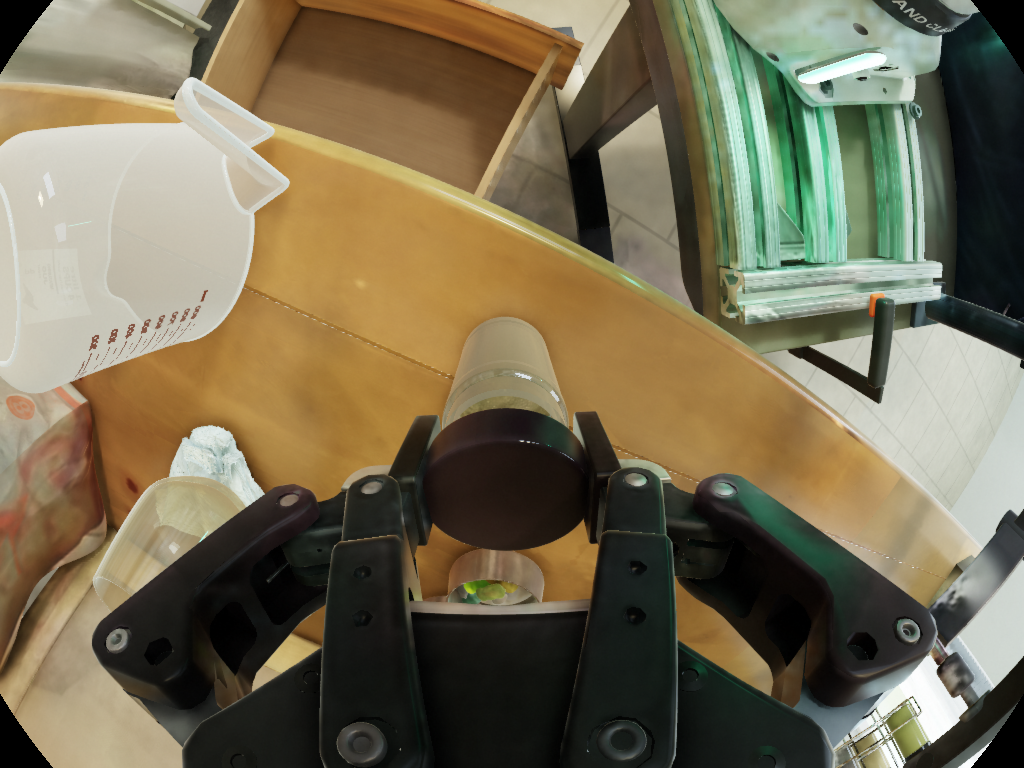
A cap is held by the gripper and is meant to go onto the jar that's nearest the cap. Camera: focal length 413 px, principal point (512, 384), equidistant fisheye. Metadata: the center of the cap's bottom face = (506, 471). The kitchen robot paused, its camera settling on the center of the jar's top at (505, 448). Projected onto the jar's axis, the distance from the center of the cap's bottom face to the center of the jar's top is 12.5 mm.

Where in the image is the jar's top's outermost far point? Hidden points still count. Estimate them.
(506, 498)

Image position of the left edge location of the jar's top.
(441, 448)

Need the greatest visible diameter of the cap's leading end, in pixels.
160

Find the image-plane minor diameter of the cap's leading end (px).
112

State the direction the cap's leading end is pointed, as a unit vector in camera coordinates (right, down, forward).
[-0.01, -0.55, 0.83]

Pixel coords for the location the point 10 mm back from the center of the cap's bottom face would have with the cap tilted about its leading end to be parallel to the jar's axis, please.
(506, 493)

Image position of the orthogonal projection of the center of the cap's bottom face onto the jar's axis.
(505, 471)

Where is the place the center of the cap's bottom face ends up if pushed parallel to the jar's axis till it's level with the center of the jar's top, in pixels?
(506, 448)

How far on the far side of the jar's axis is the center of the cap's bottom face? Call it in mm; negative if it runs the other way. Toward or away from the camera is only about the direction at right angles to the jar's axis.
0.0

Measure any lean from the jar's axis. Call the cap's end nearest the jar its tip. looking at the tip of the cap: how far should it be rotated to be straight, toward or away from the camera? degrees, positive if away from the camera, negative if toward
+11.5°

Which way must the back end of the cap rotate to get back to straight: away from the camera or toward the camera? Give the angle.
Toward the camera, 11.5°
